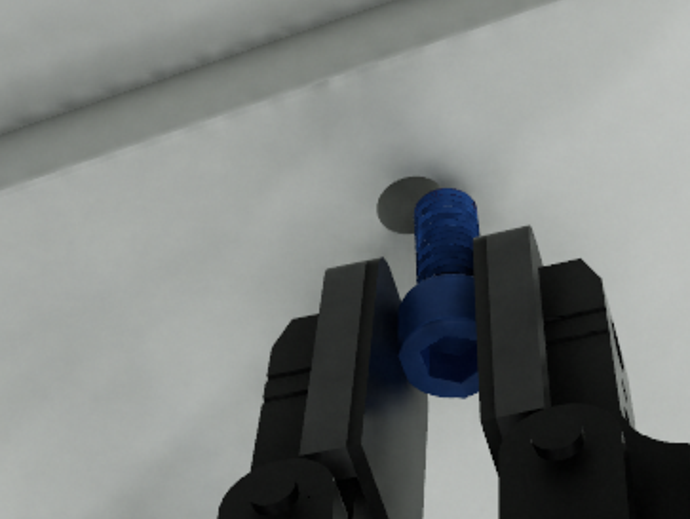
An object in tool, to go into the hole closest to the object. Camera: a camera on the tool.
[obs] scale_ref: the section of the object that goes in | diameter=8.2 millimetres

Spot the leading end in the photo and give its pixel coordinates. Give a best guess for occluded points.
[445, 210]
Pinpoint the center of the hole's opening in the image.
[411, 206]
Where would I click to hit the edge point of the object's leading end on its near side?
[437, 185]
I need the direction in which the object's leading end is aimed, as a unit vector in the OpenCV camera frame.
[-0.01, -0.61, 0.80]
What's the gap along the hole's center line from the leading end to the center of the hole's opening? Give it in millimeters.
2 mm
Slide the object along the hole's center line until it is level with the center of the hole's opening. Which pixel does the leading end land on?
[442, 201]
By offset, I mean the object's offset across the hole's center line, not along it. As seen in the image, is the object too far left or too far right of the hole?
Too far right
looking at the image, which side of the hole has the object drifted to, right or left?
right
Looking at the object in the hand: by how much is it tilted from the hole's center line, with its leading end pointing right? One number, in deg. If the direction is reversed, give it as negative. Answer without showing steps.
9.2
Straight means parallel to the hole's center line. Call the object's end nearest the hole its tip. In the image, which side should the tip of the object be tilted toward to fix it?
Left
